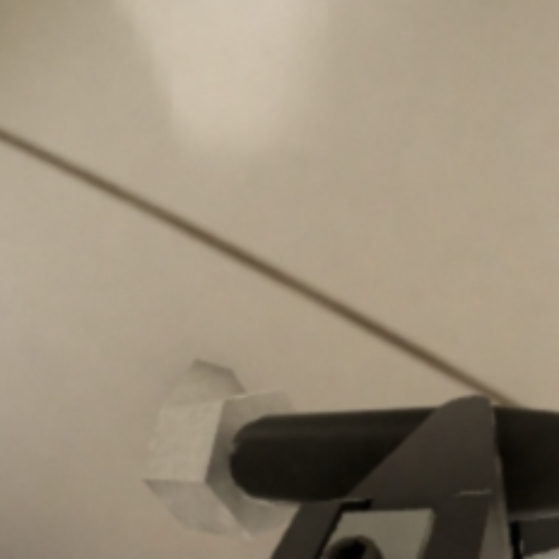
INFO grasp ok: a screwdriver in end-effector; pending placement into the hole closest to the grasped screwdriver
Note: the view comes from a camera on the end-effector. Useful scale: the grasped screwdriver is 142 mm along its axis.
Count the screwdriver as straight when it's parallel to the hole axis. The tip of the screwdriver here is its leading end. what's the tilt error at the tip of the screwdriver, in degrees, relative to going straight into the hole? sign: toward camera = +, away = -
+5.9°
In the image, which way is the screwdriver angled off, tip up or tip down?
Tip up
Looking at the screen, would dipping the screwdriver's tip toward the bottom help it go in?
Yes
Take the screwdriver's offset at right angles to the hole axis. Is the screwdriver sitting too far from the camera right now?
No
